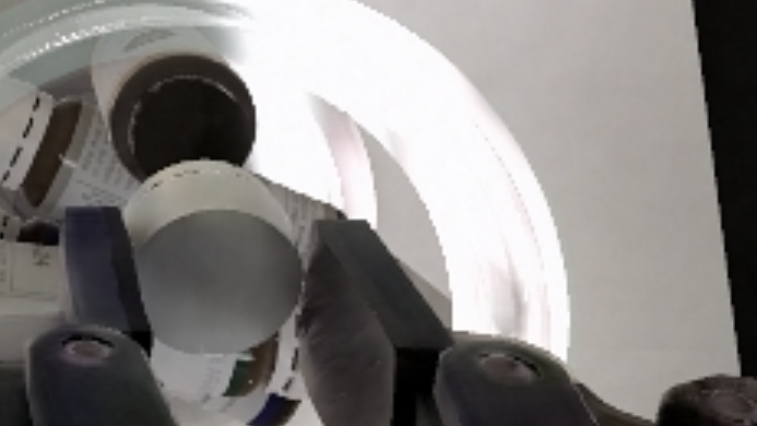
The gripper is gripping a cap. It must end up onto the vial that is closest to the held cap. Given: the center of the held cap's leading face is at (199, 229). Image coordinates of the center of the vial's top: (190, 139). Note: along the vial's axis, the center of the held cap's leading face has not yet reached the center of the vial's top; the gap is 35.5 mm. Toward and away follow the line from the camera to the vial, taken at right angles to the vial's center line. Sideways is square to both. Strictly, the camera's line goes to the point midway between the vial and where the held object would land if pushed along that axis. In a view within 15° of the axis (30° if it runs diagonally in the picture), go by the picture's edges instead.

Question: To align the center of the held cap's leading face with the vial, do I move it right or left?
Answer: right

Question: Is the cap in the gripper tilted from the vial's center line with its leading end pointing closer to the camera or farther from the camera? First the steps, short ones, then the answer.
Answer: If it were straight, the cap would be seen about 19° from end-on
It's seen about 31° from end-on
Its tail end leans 31 - 19 = 12° farther from the camera, so its leading end points closer to the camera
Final answer: closer

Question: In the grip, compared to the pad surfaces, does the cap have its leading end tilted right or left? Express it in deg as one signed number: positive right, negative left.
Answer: 1

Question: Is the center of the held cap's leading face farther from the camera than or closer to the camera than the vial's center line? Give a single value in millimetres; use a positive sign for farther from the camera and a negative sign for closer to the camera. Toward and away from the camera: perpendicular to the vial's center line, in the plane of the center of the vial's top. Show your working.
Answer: Leading end at (199, 229), vial at (190, 139)
Gap along the axis ≈ 35.5 mm
Pushed straight on, it lands at (168, 162)
Its miss has a component of 11.2 px farther from the camera
Scale that way ≈ 6.2 px/mm
Offset = 11.2 / 6.2 = 1.8 mm
Final answer: 1.8

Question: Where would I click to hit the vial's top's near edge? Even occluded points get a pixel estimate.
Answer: (165, 87)

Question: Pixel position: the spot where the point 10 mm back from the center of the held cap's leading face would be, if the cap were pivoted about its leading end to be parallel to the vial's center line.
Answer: (210, 254)

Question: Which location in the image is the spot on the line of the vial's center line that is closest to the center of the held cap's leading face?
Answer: (226, 202)
